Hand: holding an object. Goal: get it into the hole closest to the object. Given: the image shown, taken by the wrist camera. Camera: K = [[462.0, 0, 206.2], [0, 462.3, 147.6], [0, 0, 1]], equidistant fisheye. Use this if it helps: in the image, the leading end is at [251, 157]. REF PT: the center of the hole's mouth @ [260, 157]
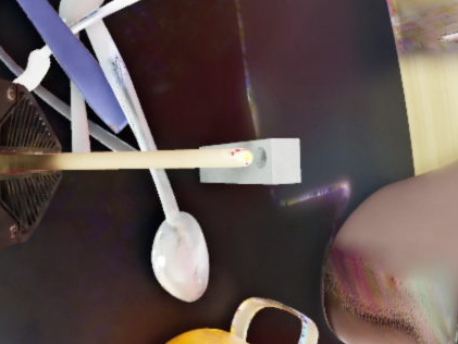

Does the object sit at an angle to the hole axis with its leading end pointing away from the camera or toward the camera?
toward

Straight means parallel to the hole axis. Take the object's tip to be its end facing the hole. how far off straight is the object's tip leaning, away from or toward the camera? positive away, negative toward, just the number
-3°

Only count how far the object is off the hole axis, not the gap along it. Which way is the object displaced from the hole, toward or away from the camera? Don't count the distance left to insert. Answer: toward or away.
away

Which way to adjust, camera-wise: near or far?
Near.

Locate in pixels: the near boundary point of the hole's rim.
[266, 157]

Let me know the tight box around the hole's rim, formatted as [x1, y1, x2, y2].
[254, 147, 266, 168]

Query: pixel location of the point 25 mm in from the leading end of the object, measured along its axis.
[207, 158]

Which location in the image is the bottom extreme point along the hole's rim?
[260, 168]

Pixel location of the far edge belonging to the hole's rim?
[254, 157]

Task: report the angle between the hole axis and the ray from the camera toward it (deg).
56

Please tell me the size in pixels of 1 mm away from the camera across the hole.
1.1

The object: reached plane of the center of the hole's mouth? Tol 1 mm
yes

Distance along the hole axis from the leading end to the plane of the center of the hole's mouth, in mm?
0.2 mm

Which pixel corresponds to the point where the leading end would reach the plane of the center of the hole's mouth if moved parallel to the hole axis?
[252, 157]
